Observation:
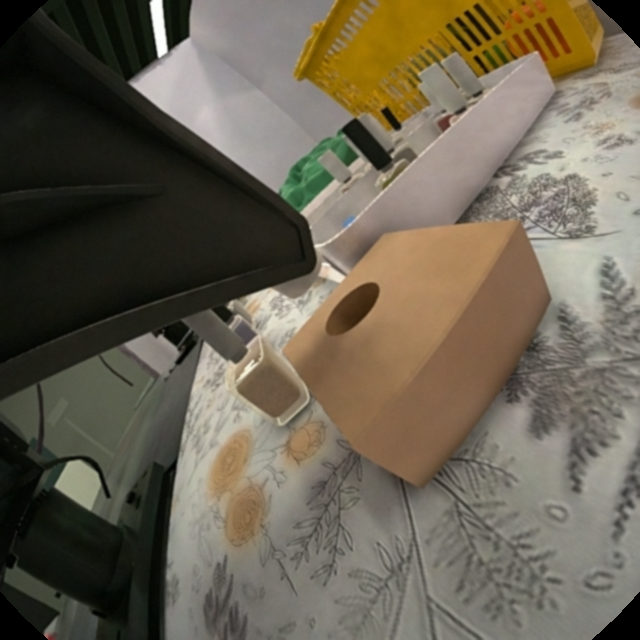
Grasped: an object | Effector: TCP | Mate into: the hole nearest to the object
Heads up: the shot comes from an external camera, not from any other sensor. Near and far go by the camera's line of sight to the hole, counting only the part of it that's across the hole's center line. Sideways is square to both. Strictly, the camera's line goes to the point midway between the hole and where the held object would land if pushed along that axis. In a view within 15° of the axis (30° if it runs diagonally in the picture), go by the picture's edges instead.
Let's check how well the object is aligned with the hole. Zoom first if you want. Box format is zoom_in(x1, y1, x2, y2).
zoom_in(270, 190, 460, 380)
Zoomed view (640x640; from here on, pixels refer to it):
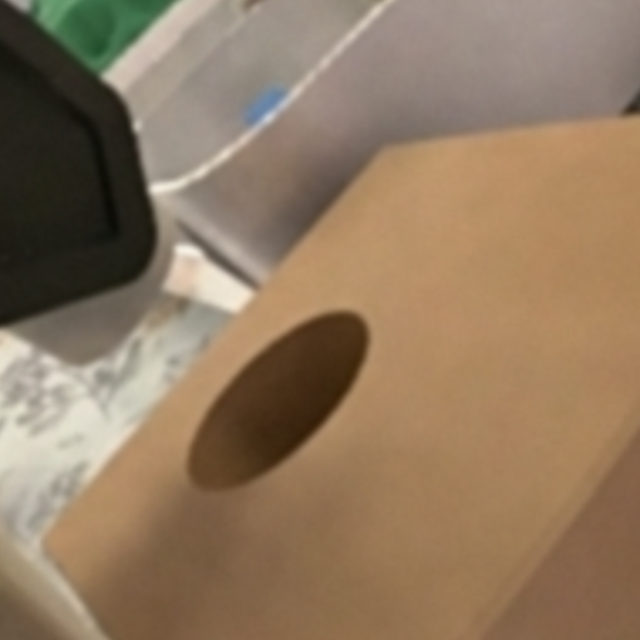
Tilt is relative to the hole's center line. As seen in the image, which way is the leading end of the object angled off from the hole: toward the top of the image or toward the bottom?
top
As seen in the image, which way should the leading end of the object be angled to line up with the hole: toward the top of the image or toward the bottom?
bottom
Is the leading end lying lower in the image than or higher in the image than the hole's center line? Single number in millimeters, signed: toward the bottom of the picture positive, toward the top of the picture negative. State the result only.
2.6
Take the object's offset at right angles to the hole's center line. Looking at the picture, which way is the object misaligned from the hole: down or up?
Down
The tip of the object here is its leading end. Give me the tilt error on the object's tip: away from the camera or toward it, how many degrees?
Away from the camera, 15°
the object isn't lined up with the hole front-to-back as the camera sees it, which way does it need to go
back, away from the camera
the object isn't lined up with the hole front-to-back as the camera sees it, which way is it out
forward, toward the camera
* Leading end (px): [113, 283]
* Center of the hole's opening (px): [274, 397]
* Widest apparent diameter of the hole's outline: 237 px
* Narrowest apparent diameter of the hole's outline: 98 px
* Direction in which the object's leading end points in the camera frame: [0.73, 0.39, 0.56]
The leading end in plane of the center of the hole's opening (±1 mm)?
No
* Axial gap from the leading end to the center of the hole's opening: 17.2 mm
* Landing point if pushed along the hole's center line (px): [257, 424]
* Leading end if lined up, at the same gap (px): [134, 257]
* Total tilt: 18 deg
